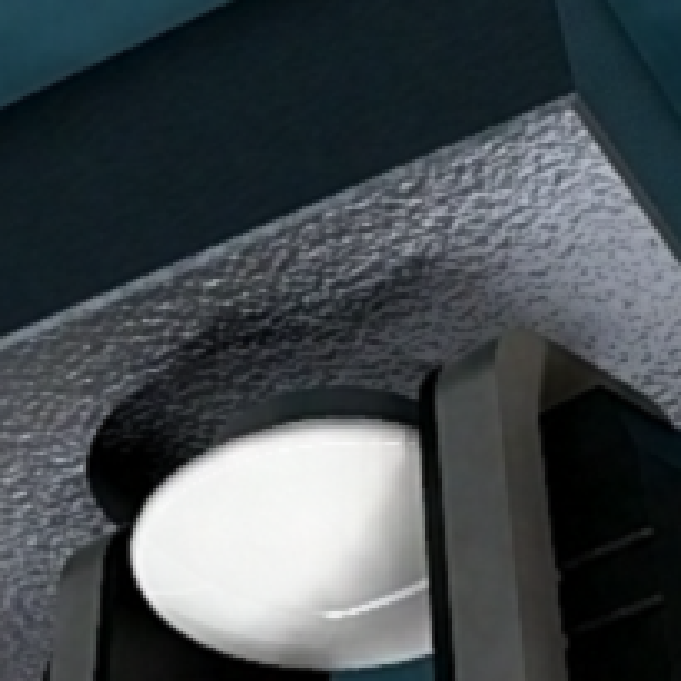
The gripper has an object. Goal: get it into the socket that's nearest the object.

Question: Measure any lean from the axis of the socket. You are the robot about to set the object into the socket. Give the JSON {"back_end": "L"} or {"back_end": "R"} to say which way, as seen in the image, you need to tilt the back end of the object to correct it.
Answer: {"back_end": "R"}
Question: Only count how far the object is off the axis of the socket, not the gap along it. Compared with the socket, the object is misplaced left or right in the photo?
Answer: Right
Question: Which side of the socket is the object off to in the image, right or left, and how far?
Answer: Right, 3.4 mm
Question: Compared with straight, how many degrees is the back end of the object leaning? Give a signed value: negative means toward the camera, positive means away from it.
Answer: -3°
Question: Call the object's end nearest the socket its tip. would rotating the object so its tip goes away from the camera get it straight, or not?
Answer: no
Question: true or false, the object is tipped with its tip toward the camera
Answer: false
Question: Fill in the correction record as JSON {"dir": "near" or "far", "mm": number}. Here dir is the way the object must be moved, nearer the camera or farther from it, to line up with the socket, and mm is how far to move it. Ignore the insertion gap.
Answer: {"dir": "far", "mm": 12.9}
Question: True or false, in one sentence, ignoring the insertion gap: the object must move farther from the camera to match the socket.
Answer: True, it must move farther from the camera.
